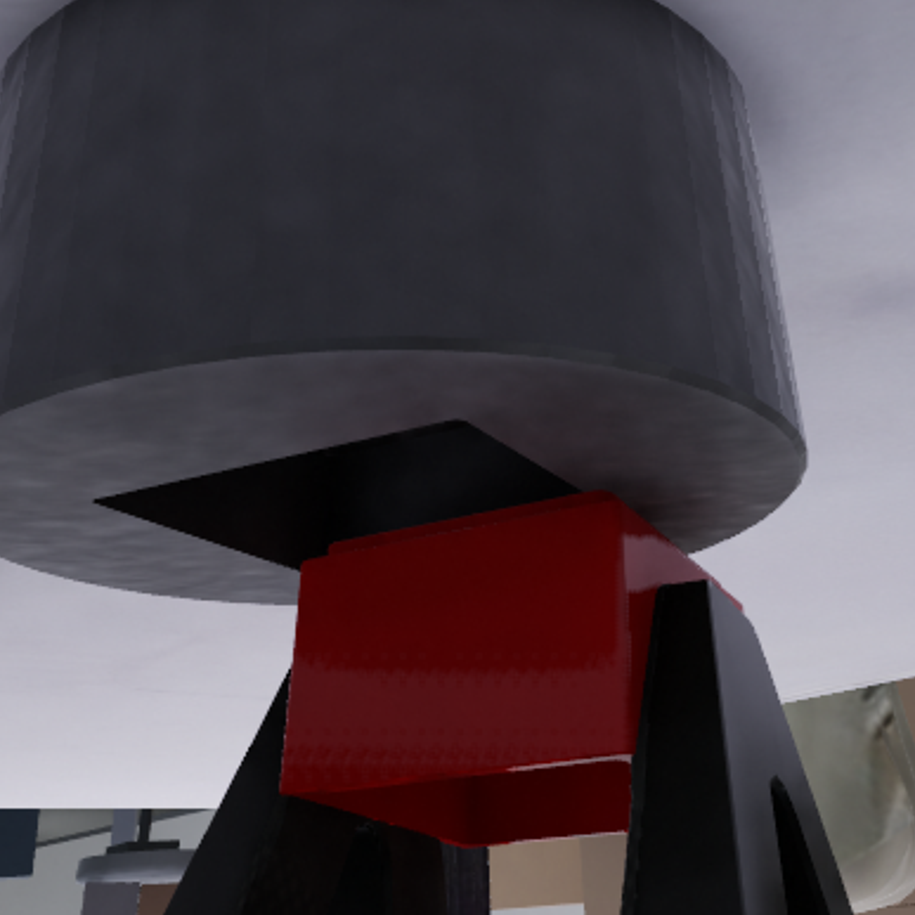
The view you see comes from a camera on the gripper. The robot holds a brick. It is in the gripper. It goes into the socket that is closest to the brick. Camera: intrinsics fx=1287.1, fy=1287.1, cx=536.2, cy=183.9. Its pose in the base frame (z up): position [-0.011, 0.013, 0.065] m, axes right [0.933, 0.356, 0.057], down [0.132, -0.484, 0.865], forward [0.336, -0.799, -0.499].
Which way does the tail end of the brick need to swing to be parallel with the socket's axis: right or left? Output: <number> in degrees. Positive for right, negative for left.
2.9
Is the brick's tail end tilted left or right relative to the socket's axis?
left
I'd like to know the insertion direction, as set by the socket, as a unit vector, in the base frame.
[0.00, 0.00, -1.00]
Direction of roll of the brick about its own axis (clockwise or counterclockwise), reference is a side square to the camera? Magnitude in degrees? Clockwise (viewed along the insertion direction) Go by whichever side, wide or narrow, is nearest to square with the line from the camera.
counterclockwise, 26.6°
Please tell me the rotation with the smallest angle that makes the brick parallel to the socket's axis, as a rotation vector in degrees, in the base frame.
[4, 5, 0]
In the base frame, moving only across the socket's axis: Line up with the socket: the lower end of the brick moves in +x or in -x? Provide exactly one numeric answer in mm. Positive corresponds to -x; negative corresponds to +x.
17
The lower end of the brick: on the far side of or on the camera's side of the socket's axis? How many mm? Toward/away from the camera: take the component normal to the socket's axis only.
far side, 13 mm
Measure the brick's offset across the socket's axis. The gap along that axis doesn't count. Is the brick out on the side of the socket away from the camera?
Yes
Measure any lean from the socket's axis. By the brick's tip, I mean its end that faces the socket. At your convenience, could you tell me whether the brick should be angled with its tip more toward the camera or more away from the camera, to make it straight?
Toward
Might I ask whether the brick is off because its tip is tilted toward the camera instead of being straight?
No
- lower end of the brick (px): (532, 562)
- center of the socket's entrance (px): (380, 512)
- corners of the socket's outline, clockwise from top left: (87, 500), (460, 417), (636, 523), (324, 579)
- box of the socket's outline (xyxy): [87, 417, 636, 579]
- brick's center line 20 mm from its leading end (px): (534, 793)
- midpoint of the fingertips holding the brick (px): (528, 635)
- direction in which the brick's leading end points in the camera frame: [-0.01, -0.81, 0.58]
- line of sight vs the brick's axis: 70.8°
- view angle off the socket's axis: 74.1°
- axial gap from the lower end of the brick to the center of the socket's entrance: 2 mm
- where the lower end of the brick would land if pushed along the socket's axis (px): (531, 543)
